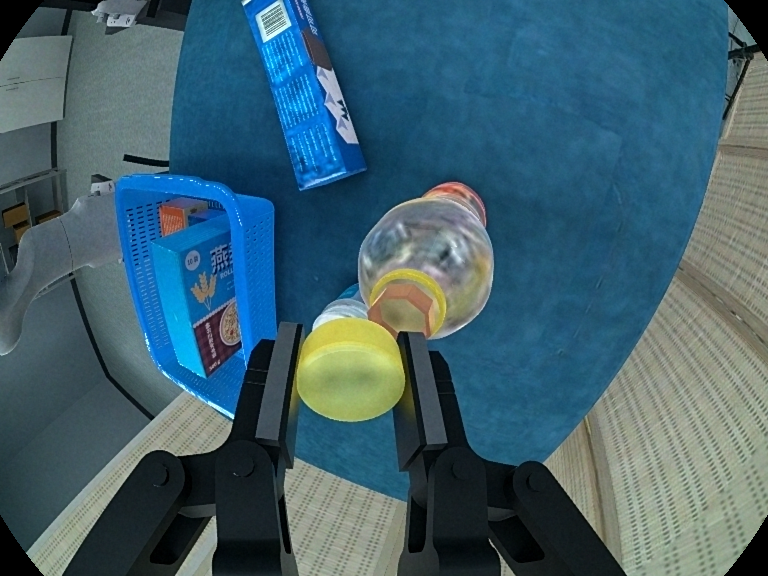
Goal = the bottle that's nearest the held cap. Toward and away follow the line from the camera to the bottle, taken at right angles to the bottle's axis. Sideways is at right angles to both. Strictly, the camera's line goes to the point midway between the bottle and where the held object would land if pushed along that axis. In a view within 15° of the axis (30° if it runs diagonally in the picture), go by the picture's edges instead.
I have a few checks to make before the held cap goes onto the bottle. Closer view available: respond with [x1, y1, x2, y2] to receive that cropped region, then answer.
[260, 250, 450, 440]
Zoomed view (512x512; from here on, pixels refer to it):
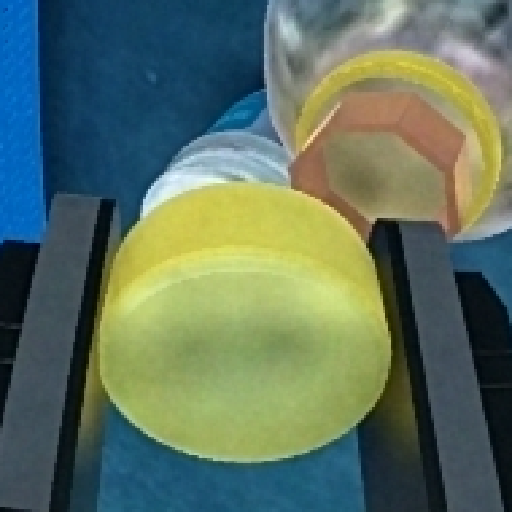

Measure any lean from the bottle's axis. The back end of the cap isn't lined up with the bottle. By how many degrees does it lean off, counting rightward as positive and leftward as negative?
+20°

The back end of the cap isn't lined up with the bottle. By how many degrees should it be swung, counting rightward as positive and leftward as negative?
-20°

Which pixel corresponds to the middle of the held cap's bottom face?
(243, 288)

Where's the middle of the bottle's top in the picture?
(373, 200)

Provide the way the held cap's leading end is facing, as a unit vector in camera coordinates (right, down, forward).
[-0.09, -0.44, 0.89]

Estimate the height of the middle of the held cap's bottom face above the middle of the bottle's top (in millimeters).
23.4

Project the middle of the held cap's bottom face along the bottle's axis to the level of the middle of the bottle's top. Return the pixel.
(311, 185)

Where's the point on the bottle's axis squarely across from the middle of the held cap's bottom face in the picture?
(317, 308)

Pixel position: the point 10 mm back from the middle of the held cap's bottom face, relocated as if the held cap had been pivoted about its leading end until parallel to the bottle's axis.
(206, 345)
